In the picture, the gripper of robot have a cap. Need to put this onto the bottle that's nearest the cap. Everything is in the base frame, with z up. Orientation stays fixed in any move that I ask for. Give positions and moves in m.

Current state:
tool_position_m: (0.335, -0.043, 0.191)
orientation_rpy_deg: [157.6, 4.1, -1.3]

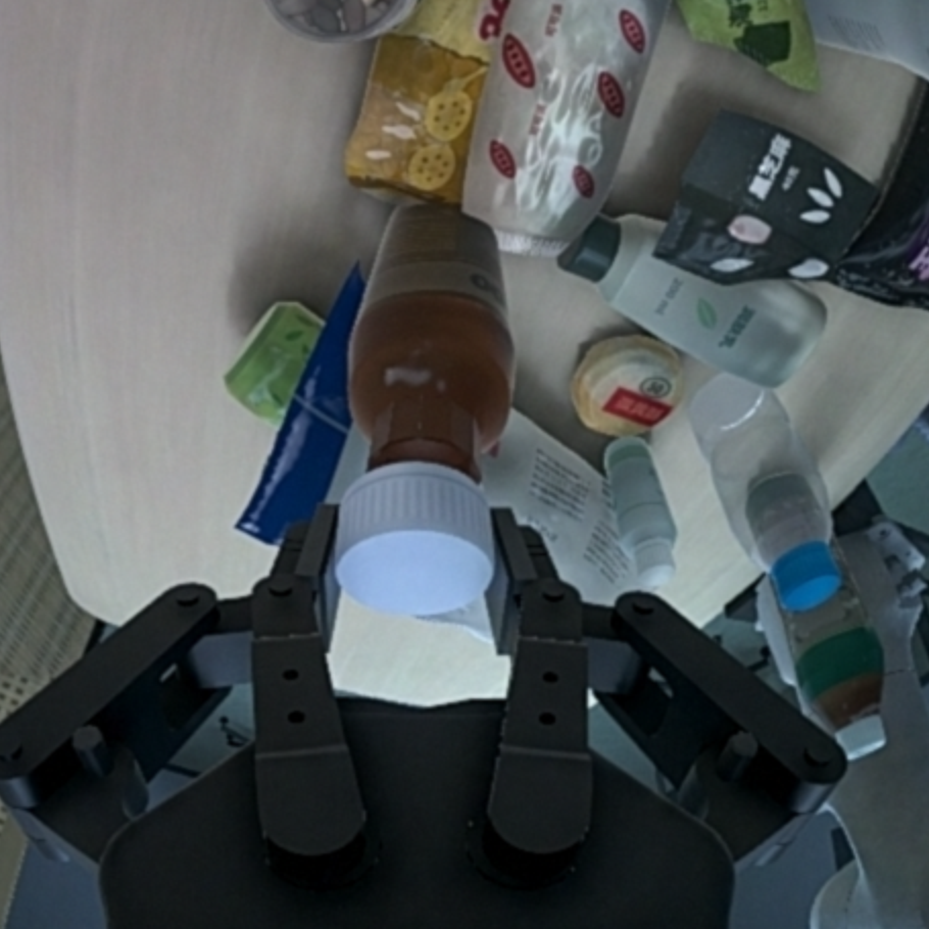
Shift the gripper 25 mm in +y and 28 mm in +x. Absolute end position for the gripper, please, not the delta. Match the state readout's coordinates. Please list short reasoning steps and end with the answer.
Now at (0.335, -0.043, 0.191)
Move by (0.028, 0.025, 0.000)
x: 0.335 + 0.028 = 0.363
y: -0.043 + 0.025 = -0.018
z: 0.191 + 0.000 = 0.191
Final answer: (0.363, -0.018, 0.191)
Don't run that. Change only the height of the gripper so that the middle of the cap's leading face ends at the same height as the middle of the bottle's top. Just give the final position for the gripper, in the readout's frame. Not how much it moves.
(0.335, -0.043, 0.176)
